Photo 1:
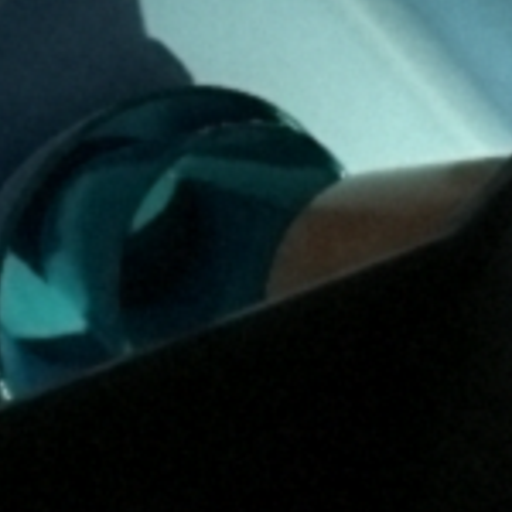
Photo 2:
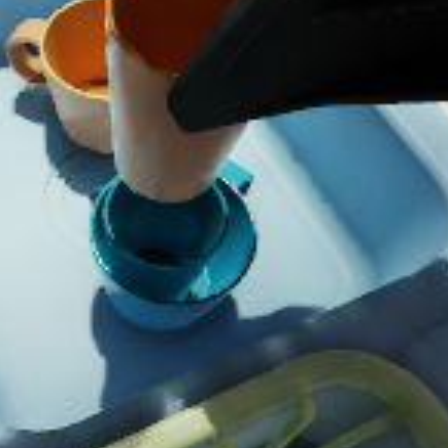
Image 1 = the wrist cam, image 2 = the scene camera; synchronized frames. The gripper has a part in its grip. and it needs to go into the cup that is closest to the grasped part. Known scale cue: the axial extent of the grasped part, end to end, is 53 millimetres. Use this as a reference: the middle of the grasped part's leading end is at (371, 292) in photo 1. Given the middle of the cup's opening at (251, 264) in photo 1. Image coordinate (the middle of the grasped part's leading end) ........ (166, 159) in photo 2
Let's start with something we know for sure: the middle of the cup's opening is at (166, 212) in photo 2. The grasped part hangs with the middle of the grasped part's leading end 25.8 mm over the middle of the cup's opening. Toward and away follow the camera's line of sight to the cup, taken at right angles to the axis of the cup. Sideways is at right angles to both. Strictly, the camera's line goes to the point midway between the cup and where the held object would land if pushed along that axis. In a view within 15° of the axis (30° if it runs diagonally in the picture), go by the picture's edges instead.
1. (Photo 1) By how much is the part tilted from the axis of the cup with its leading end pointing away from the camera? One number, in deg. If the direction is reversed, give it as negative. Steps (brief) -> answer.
Leading end at (371, 292)
10 mm back along its center line: (417, 306)
If it were straight, that would be at (419, 305)
The difference has a component of 1.0 px towards the camera
At about 6.7 px/mm, that's 1.0 / 6.7 = 0.1 mm
Its tail end leans asin(0.1 / 10) = 1° that way, so its leading end points away from the camera
=> 1

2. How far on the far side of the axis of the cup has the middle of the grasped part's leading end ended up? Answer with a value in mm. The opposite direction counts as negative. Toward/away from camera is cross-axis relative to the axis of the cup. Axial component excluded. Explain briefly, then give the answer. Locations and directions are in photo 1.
Photo 1: leading end at (371, 292), cup at (251, 264)
Photo 2: leading end at (166, 159), cup at (166, 212)
Let g be the gap along the axis, d the offset away from photo 1's camera, and s the offset downward in photo 1
s ≈ -0.5 mm
In photo 1 it looks 15.3 mm out along the axis: 0.47 g + 0.88 d = 15.3
In photo 2 it looks -3.4 mm across the axis (right is positive): -0.88 d + 0.48 s = -3.4
Solving: g = 25.8 mm, d = 3.6 mm
=> 3.6

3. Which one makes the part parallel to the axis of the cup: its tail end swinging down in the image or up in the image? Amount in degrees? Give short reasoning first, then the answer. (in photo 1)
Leading end at (371, 292)
10 mm back along its center line: (417, 306)
If it were straight, that would be at (419, 305)
The difference has a component of 1.0 px down in the image
At about 9.12 px/mm, that's 1.0 / 9.12 = 0.1 mm
Its tail end leans asin(0.1 / 10) = 1° that way, so its leading end points up in the image
=> up, 1°
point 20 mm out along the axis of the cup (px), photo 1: (323, 284)
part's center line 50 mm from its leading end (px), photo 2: (199, 18)
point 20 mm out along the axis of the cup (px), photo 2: (174, 177)
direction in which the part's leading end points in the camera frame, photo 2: [-0.03, 0.42, 0.91]
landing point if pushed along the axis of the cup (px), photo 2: (156, 207)
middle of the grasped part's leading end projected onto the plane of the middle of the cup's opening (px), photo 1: (273, 266)

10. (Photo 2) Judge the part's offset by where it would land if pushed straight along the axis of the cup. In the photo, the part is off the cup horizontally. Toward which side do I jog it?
The right side

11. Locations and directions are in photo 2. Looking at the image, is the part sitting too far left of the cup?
Yes
